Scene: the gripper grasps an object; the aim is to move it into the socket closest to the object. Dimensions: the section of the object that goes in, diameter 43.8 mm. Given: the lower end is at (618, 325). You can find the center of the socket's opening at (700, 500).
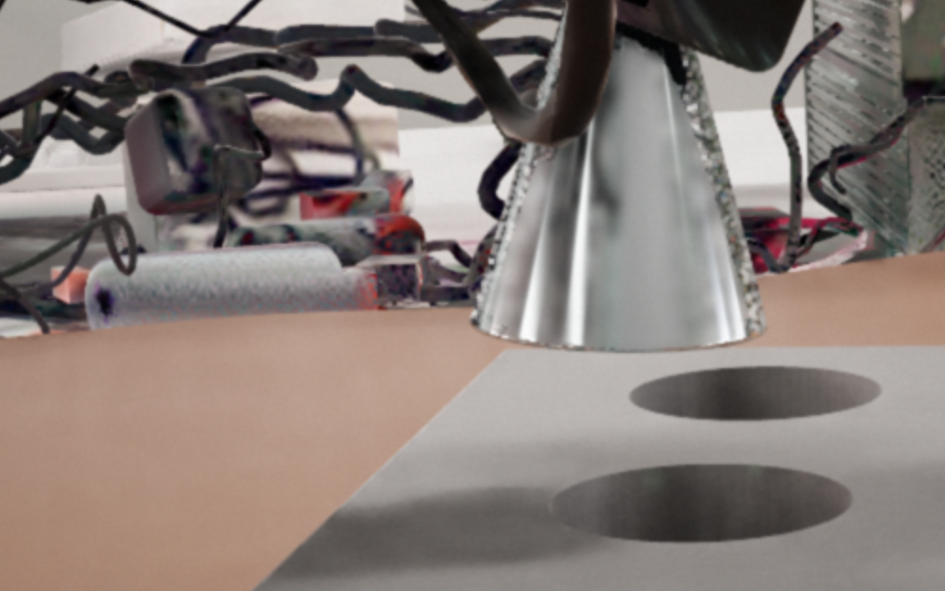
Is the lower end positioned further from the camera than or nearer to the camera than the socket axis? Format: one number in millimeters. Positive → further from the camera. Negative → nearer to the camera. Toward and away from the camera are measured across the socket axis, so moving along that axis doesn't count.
-2.5

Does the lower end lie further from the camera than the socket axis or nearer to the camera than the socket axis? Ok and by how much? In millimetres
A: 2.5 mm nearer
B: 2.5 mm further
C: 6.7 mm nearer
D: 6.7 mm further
A

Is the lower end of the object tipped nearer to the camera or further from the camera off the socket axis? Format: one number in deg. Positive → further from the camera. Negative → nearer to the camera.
-1

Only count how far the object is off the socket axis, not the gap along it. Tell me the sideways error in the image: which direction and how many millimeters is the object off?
Left, 11.2 mm

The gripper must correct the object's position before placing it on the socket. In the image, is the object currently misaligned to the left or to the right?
To the left

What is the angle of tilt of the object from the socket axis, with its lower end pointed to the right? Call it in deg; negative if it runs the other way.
-3

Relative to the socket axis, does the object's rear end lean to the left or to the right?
right

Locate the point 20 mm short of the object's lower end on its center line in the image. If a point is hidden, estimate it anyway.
(621, 190)

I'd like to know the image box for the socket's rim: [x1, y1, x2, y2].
[549, 463, 853, 542]

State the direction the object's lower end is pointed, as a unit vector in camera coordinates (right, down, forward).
[-0.02, 0.98, 0.18]

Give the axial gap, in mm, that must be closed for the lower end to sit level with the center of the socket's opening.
27.7 mm

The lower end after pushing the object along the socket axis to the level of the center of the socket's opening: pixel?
(626, 507)

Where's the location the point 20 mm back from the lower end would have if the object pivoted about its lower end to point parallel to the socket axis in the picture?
(613, 190)
